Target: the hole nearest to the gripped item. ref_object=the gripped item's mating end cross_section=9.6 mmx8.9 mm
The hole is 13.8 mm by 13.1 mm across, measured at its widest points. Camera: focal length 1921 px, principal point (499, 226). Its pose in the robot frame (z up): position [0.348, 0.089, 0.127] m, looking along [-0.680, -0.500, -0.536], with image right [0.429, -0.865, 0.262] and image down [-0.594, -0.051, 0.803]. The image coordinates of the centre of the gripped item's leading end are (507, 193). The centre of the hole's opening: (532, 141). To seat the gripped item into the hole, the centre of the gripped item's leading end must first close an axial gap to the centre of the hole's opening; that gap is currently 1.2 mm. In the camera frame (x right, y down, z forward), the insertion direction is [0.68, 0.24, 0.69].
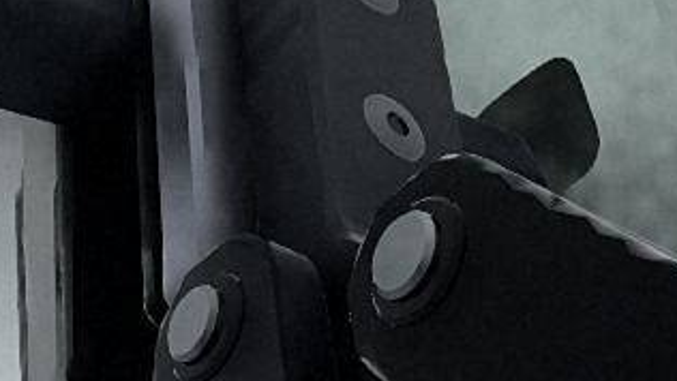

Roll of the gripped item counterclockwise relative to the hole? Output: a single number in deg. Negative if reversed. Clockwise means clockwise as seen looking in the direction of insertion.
9
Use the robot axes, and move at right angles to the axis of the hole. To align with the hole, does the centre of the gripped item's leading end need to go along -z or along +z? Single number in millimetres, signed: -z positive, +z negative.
3.8
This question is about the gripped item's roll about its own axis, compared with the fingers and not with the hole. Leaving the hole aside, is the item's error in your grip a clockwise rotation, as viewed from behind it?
No
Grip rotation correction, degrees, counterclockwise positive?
-8°
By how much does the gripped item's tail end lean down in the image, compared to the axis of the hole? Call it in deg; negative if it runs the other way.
1
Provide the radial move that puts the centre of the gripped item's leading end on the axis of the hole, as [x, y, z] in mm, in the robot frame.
[3.3, -1.1, -3.8]
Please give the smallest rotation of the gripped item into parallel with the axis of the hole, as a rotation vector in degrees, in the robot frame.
[-1, 0, -1]
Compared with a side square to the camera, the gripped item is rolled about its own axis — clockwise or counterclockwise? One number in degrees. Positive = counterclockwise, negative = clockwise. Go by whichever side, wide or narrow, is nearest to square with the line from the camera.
-34
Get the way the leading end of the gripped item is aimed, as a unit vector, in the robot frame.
[-0.30, -0.95, -0.02]
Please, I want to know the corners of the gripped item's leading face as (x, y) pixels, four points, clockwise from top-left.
(521, 125), (558, 193), (493, 261), (458, 192)
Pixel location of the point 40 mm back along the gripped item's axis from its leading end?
(137, 71)
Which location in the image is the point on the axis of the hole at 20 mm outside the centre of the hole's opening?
(368, 75)
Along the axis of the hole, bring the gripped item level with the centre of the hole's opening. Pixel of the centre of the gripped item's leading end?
(516, 196)
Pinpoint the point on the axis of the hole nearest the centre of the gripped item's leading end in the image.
(523, 137)
